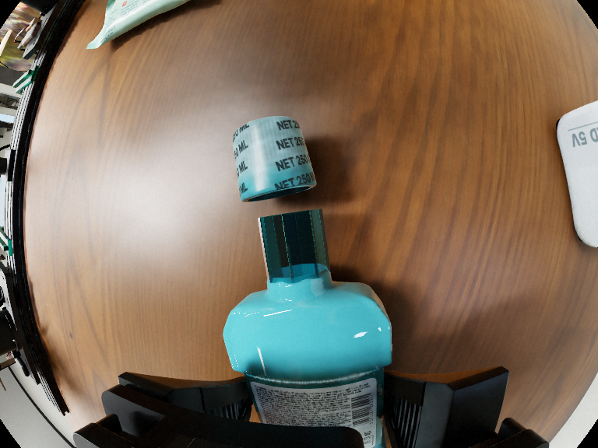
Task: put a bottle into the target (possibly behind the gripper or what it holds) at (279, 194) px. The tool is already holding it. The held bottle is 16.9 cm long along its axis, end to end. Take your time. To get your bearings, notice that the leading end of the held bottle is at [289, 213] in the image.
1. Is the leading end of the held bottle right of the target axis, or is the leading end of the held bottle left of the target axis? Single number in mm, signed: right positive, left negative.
2.3
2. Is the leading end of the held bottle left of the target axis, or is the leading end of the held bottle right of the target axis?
Right
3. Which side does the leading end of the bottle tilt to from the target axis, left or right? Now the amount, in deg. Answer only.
4 degrees right
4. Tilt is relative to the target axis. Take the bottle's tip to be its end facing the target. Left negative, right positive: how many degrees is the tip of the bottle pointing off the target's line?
4°
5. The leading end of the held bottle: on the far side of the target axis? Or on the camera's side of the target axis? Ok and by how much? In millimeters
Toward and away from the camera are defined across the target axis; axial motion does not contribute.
Unclear from this view: probably between 10.0 mm to the camera's side and 9.0 mm to the far side. I'd look again from closer, or from another side.
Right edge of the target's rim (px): [310, 187]
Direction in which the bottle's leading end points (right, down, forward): [-0.15, -0.99, -0.03]
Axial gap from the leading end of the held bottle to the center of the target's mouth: 9.0 mm
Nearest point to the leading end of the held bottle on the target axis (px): [283, 214]
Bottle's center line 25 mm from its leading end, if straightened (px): [301, 271]
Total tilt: 4 degrees
